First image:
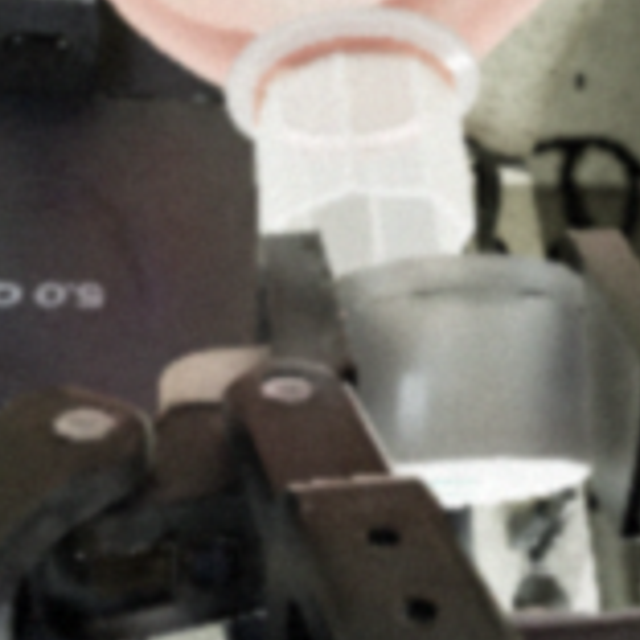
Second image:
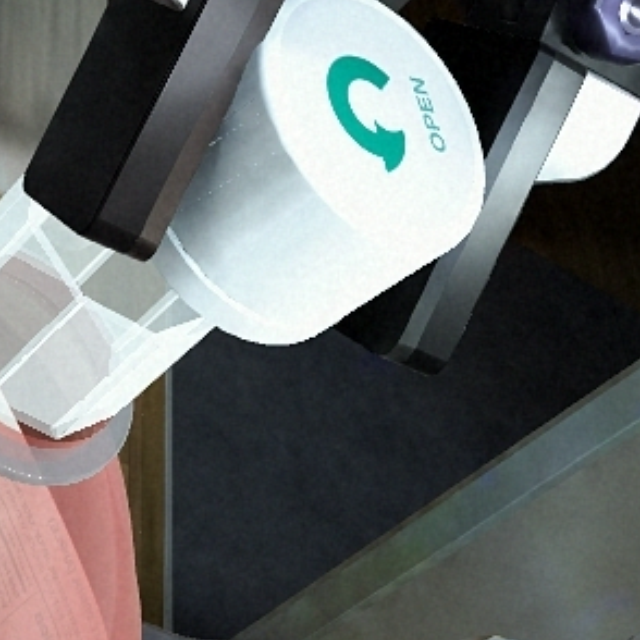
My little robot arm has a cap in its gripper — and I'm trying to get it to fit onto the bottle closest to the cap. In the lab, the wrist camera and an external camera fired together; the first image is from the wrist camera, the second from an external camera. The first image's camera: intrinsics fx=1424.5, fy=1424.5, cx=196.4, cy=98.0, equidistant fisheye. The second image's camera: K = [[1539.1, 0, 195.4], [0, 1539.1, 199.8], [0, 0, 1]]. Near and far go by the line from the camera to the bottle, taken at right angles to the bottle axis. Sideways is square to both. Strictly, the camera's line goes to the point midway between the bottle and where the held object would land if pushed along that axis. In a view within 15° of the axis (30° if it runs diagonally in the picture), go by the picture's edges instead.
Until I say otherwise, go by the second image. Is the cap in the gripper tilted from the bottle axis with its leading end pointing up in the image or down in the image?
up
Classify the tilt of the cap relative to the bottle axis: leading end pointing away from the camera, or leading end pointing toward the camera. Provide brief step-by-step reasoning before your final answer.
If it were straight, the cap would be seen about 57° from end-on
It's seen about 48° from end-on
Its tail end leans 57 - 48 = 9° toward the camera, so its leading end points away from the camera
Answer: away
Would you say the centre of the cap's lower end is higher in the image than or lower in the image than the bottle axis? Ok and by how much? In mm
lower, 5.8 mm
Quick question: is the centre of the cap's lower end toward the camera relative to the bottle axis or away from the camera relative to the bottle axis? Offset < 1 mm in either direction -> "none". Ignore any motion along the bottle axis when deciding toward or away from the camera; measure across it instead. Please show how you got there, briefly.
The second image: leading end at (238, 210), bottle at (127, 240)
The first image: leading end at (449, 293), bottle at (367, 242)
Let g be the gap along the axis, d the offset away from the second image's camera, and s the offset downward in the second image
s ≈ 5.8 mm
In the second image it looks 10.9 mm out along the axis: 0.8 g + 0.6 d - 0.01 s = 10.9
In the first image it looks 6.9 mm out along the axis: 0.87 g - 0.35 d + 0.35 s = 6.9
Solving: g = 8.4 mm, d = 7.0 mm
Answer: away
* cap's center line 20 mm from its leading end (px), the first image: (460, 461)
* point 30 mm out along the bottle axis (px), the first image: (388, 475)
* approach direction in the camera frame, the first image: [-0.02, -0.81, 0.59]
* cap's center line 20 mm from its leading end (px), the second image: (360, 123)
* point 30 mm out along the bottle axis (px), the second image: (306, 67)
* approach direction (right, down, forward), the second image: [-0.60, 0.57, 0.55]
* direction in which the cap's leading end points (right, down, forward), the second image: [-0.59, 0.44, 0.68]
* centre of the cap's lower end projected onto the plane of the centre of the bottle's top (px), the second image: (191, 253)
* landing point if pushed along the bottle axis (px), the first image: (442, 231)
